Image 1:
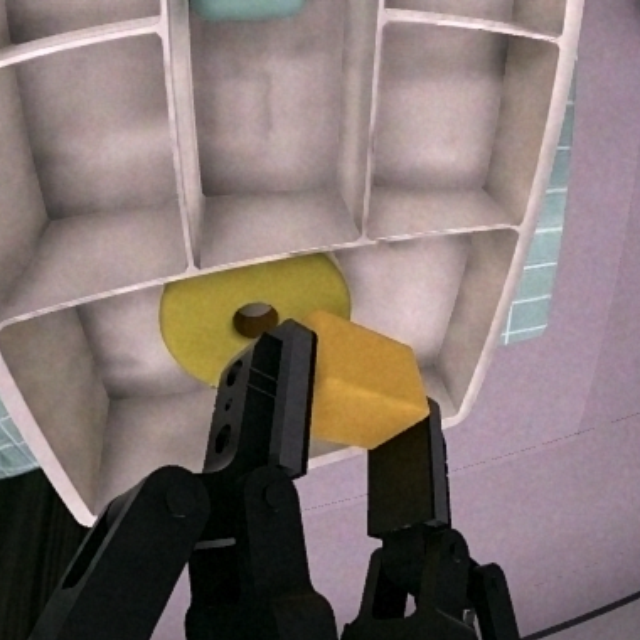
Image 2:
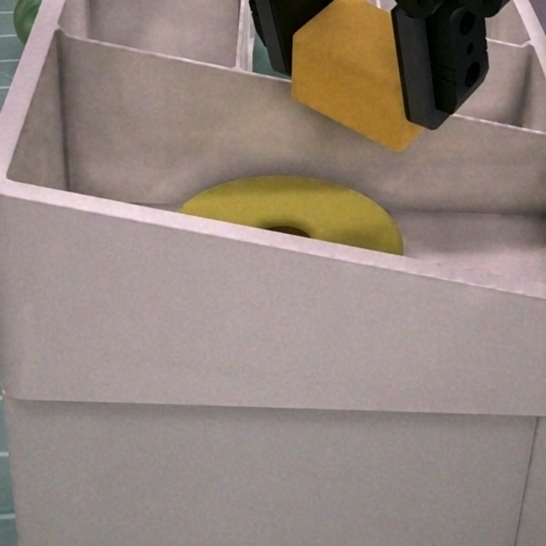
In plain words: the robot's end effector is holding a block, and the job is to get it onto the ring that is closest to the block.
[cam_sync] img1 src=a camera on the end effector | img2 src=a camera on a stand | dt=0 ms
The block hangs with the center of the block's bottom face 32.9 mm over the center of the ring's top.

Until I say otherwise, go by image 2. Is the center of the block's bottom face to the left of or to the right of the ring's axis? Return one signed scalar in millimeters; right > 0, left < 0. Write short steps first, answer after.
Leading end at x=368, y=103, ring at x=284, y=233
Gap along the axis ≈ 32.9 mm
Pushed straight on, it lands at x=360, y=207
Its miss has a component of 74.8 px right
Scale that way ≈ 3.62 px/mm
Offset = 74.8 / 3.62 = 20.7 mm
Answer: 20.7
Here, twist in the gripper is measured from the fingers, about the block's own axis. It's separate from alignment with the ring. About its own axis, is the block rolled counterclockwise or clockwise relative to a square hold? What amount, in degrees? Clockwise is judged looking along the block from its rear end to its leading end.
Counterclockwise, 2°
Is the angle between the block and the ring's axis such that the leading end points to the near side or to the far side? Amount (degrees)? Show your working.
If it were straight, the block would be seen about 62° from end-on
It's seen about 48° from end-on
Its rear end leans 62 - 48 = 14° to the near side, so its leading end points to the far side
Answer: Far side, 14°
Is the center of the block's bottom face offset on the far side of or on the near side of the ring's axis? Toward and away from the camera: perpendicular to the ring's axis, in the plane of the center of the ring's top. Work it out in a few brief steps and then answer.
Image 2: leading end at x=368, y=103, ring at x=284, y=233
Image 1: leading end at x=339, y=349, ring at x=256, y=325
Let g be the gap along the axis, d the offset away from image 2's camera, and s the offset to the right in image 2
s ≈ 20.7 mm
In image 2 it looks 35.6 mm out along the axis: 0.84 g + 0.55 d - 0.02 s = 35.6
In image 1 it looks 8.8 mm out along the axis: 0.61 g - 0.79 d + 0.04 s = 8.8
Solving: g = 32.9 mm, d = 15.3 mm
Answer: Far side
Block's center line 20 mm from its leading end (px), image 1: x=351, y=414
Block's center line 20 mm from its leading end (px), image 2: x=373, y=45
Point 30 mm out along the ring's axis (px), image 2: x=288, y=137
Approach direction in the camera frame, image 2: [-0.03, 0.82, 0.57]
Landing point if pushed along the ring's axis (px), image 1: x=320, y=283
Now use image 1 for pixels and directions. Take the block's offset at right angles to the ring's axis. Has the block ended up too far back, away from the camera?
No
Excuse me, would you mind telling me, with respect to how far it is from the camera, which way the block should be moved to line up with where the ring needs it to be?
Farther from the camera
